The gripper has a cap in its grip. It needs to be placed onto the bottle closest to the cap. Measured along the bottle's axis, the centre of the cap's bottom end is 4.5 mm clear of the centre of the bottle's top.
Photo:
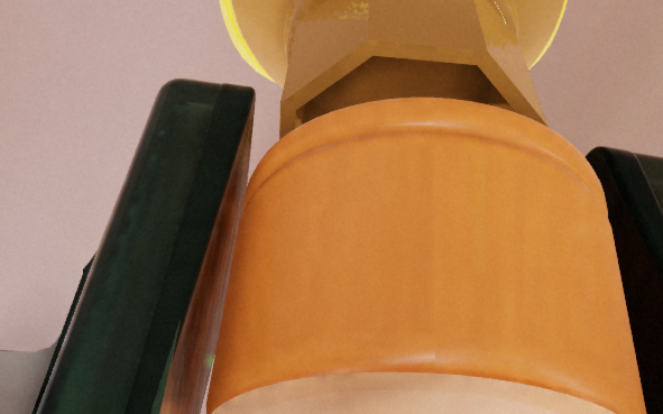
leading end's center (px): [420, 211]
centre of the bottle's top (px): [408, 159]
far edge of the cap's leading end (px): [427, 294]
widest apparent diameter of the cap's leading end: 354 px
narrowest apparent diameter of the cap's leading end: 206 px
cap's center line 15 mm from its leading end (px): [419, 375]
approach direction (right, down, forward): [0.03, -0.61, 0.80]
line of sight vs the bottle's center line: 39°
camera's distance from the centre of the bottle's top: 6.2 cm
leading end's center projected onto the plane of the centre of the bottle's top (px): [417, 179]
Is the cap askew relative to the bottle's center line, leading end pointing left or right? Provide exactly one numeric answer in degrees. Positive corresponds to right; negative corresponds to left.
4
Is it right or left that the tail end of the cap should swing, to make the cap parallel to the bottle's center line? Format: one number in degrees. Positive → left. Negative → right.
-4
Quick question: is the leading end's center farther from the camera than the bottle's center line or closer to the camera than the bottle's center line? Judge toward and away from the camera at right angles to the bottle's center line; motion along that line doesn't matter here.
farther
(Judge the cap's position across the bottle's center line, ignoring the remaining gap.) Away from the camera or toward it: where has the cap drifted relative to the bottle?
Away from it
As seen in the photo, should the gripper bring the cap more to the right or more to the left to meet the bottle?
It should bring it more to the left.
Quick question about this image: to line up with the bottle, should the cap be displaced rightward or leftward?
It should be displaced leftward.
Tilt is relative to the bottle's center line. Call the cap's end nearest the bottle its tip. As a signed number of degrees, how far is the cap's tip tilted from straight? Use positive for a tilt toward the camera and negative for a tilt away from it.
+12°
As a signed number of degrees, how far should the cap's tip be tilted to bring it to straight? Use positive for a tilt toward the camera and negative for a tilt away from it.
-12°
